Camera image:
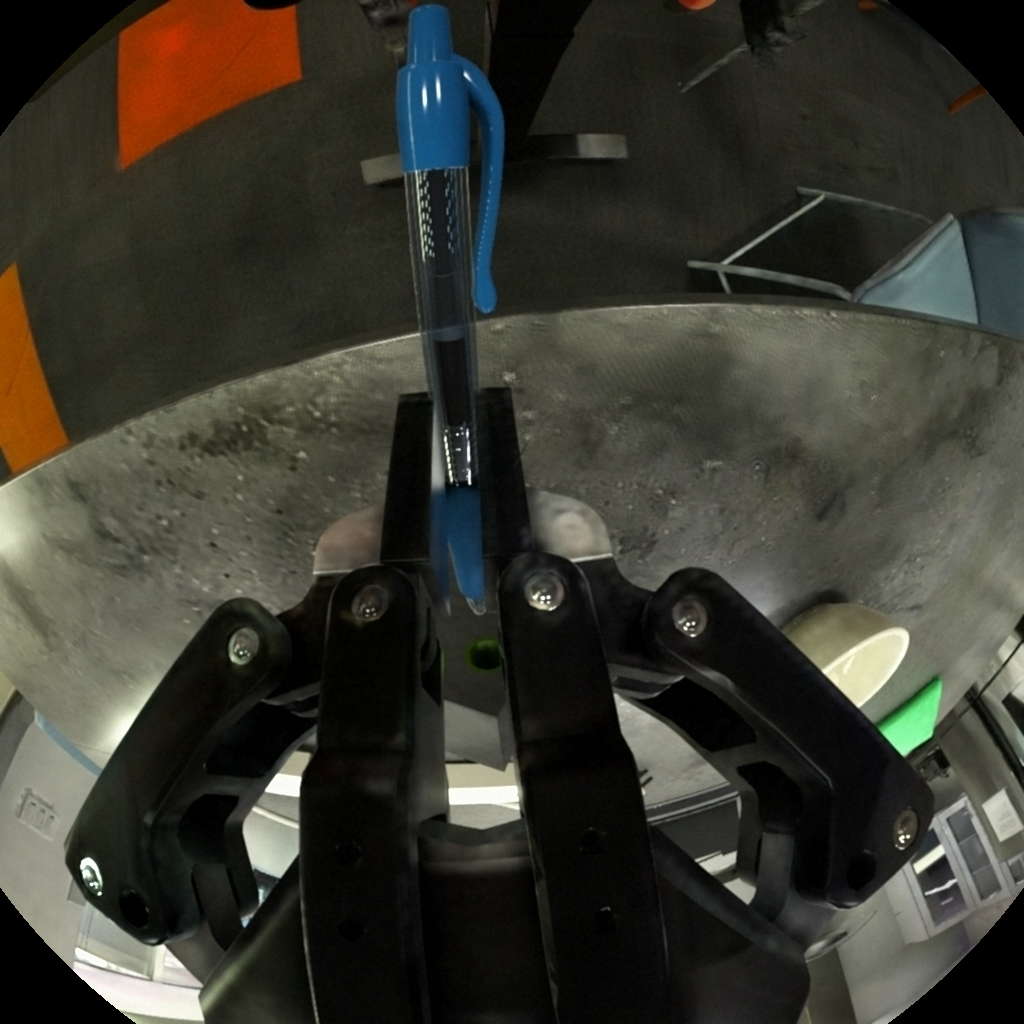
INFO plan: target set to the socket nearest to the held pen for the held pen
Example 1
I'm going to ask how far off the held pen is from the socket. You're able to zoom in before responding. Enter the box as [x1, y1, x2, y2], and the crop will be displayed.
[400, 490, 620, 710]
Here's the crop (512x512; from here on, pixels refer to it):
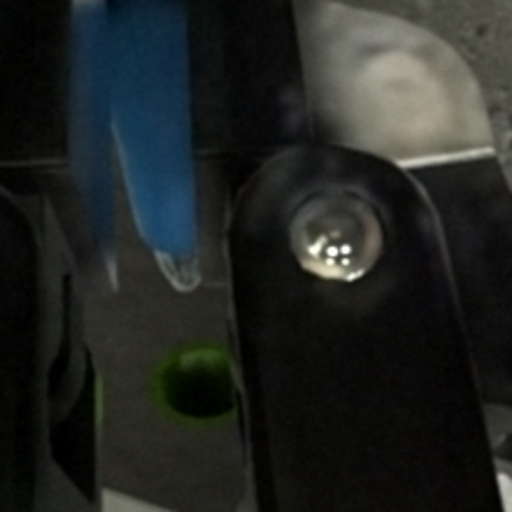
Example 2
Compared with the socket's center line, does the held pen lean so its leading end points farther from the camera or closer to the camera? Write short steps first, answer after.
Leading end at [186, 283]
30 mm back along its center line: [167, 130]
If it were straight, that would be at [164, 94]
The difference has a component of 31.4 px closer to the camera
At about 5.28 px/mm, that's 31.4 / 5.28 = 5.9 mm
Its back end leans asin(5.9 / 30) = 11° that way, so its leading end points farther from the camera
Answer: farther
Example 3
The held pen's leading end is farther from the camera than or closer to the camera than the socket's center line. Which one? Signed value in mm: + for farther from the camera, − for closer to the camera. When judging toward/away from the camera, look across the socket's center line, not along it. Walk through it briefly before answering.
Leading end at [186, 283], socket at [204, 383]
Gap along the axis ≈ 24.1 mm
Pushed straight in, it lands at [201, 397]
Its miss has a component of 13.6 px closer to the camera
Scale that way ≈ 5.22 px/mm
Offset = 13.6 / 5.22 = 2.6 mm
Answer: -2.6
